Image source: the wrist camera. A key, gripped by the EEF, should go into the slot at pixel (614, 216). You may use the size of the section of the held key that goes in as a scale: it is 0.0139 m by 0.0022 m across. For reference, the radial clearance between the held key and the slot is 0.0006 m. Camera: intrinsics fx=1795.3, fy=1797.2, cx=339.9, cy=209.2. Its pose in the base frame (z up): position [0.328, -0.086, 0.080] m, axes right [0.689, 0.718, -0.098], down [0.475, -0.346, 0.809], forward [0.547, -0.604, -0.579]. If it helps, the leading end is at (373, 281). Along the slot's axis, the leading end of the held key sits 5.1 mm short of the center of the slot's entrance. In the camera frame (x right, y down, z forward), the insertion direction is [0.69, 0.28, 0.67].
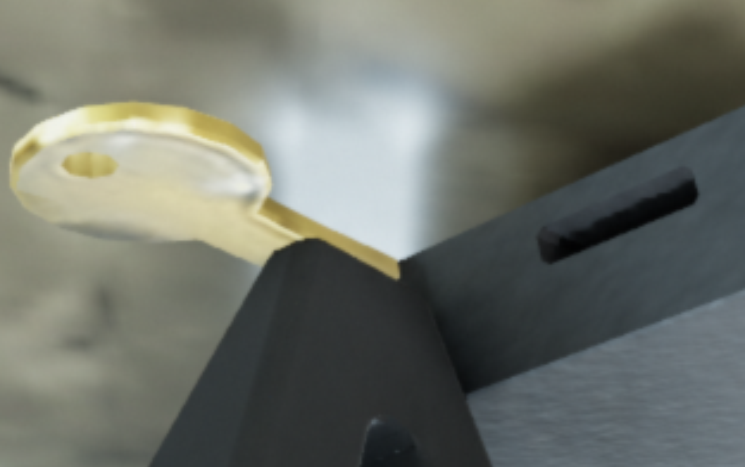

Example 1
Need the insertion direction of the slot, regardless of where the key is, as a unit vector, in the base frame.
[0.97, 0.00, -0.23]
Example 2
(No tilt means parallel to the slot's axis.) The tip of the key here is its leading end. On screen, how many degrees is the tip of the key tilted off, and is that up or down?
3°, down
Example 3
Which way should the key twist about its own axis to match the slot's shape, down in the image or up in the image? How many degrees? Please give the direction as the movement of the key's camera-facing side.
up, 1 degree
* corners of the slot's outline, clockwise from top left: (535, 229), (692, 161), (699, 201), (540, 268)
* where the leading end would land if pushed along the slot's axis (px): (414, 296)
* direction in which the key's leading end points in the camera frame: [0.69, 0.33, 0.65]
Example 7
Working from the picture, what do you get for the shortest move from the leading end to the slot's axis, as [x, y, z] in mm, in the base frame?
[0.1, 20.8, 0.4]
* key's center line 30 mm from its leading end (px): (90, 155)
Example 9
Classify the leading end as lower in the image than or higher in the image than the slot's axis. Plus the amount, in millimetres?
lower, 12.1 mm
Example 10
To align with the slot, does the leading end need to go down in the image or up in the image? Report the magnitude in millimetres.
up, 12.1 mm
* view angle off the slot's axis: 40 degrees
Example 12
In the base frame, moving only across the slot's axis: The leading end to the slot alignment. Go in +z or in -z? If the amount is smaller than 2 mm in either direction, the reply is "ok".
ok
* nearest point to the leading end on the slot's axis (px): (574, 197)
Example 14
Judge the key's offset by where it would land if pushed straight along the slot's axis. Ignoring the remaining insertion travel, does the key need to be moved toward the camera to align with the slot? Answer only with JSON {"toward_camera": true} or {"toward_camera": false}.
{"toward_camera": true}
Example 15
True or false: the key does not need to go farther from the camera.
True
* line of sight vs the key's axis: 48 degrees
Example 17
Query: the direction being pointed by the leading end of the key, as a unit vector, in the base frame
[0.98, -0.01, -0.18]
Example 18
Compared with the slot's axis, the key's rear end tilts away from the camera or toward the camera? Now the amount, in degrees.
away, 1 degree
